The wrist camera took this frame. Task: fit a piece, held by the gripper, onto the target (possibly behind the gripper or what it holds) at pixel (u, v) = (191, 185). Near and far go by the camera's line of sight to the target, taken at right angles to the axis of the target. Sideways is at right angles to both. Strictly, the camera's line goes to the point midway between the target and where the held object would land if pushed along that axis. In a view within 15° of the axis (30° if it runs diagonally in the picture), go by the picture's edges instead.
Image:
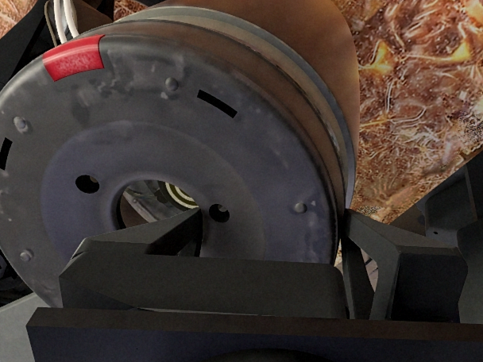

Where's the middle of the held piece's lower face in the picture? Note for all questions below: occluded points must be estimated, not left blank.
[177, 198]
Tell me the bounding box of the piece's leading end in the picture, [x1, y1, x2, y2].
[13, 18, 345, 325]
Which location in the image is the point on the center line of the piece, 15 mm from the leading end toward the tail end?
[165, 214]
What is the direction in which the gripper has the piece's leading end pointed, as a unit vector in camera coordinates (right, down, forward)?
[0.12, -0.49, 0.86]
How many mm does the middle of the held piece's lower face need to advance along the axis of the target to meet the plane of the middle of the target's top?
10 mm
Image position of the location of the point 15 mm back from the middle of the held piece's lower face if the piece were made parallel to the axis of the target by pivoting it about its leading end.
[164, 216]
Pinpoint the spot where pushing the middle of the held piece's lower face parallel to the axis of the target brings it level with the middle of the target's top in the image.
[185, 187]
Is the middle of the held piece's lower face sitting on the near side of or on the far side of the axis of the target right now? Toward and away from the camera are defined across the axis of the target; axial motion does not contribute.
Far side
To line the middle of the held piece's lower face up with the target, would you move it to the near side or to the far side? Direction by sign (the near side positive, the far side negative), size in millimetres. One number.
+3
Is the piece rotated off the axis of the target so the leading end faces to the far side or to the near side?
Far side
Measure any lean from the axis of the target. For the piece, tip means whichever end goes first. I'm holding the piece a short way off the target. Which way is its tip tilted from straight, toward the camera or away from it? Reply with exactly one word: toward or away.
away
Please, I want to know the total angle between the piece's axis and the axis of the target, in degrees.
6°
